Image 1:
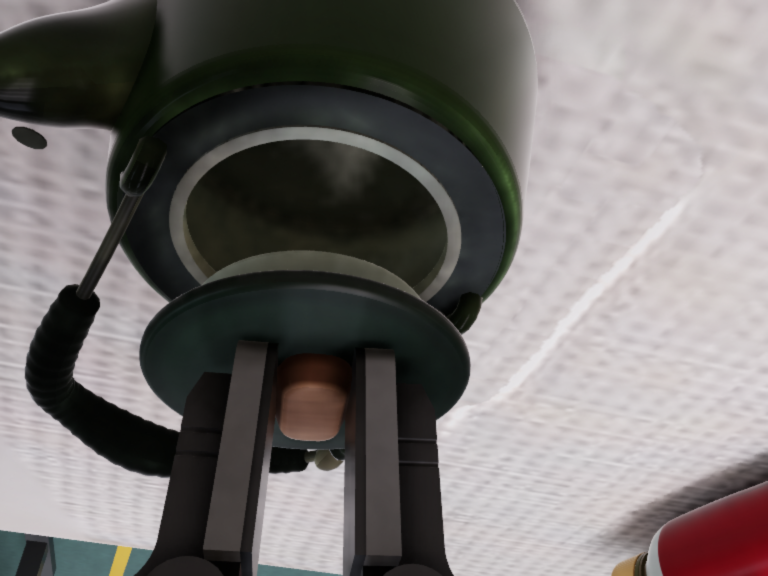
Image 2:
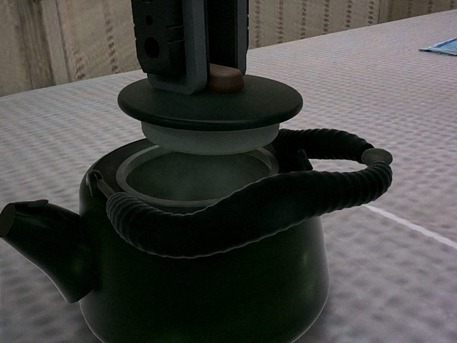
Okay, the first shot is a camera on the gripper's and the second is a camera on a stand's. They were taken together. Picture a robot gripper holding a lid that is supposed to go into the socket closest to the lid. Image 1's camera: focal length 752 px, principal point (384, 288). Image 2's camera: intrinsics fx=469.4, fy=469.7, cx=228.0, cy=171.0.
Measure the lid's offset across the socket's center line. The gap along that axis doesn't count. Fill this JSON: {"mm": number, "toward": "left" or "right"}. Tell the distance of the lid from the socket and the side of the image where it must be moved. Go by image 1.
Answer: {"mm": 1, "toward": "left"}

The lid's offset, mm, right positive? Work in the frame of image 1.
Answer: 1 mm

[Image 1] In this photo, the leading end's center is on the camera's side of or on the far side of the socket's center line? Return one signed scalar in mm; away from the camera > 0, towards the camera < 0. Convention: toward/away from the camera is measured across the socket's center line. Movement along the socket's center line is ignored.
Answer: 7

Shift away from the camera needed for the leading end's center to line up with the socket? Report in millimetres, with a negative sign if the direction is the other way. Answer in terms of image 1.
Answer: -7

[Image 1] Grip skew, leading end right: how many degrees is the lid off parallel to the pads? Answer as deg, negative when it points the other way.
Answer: 0

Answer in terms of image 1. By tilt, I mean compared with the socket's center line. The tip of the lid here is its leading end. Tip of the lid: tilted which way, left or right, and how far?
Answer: 2° to the left

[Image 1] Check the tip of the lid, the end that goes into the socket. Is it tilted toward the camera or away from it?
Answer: Toward the camera

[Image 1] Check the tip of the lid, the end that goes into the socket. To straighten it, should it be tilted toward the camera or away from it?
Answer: Away from it

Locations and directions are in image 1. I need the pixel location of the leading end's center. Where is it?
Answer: (310, 323)

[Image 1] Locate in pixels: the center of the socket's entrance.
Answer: (316, 244)

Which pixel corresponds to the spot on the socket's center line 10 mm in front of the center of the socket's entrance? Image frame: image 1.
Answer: (311, 281)

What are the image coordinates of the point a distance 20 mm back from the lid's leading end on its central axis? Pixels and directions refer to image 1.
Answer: (304, 413)

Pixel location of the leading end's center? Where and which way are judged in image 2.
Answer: (210, 129)

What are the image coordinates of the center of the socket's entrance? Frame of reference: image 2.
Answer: (197, 165)

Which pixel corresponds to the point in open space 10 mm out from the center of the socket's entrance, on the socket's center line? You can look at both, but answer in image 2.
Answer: (196, 140)

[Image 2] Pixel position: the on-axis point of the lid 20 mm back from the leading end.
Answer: (211, 72)

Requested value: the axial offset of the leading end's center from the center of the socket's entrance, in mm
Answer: 15 mm

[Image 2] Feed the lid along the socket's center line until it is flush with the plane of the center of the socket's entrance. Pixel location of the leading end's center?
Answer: (212, 169)

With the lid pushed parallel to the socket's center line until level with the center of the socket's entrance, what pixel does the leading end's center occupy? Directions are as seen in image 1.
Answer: (316, 266)
